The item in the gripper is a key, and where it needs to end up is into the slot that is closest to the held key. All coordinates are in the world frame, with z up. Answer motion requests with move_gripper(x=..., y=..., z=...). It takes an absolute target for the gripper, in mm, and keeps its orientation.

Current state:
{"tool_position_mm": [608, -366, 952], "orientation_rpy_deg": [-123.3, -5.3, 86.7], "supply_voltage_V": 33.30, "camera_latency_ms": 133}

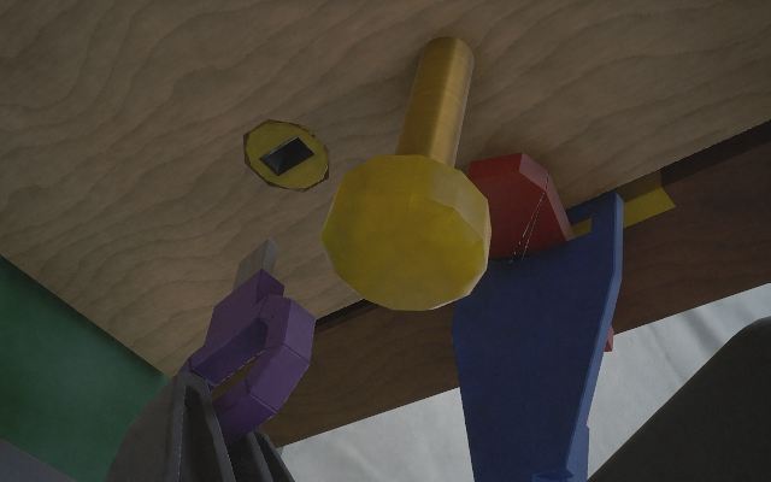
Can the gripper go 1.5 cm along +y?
move_gripper(x=608, y=-351, z=952)
